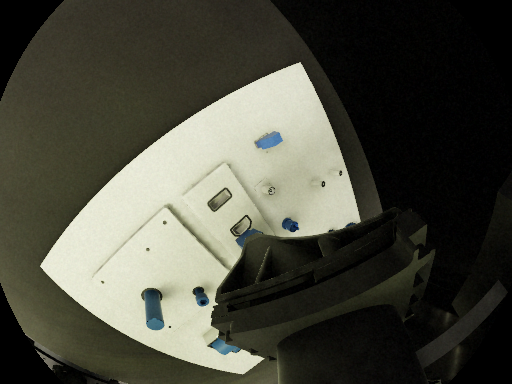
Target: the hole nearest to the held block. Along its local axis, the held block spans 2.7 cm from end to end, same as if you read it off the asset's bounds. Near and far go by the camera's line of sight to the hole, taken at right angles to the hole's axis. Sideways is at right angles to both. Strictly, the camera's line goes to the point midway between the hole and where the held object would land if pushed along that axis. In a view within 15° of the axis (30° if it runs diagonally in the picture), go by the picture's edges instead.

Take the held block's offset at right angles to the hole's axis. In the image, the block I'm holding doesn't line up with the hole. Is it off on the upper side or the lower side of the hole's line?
lower
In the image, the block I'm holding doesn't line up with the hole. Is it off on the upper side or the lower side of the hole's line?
lower
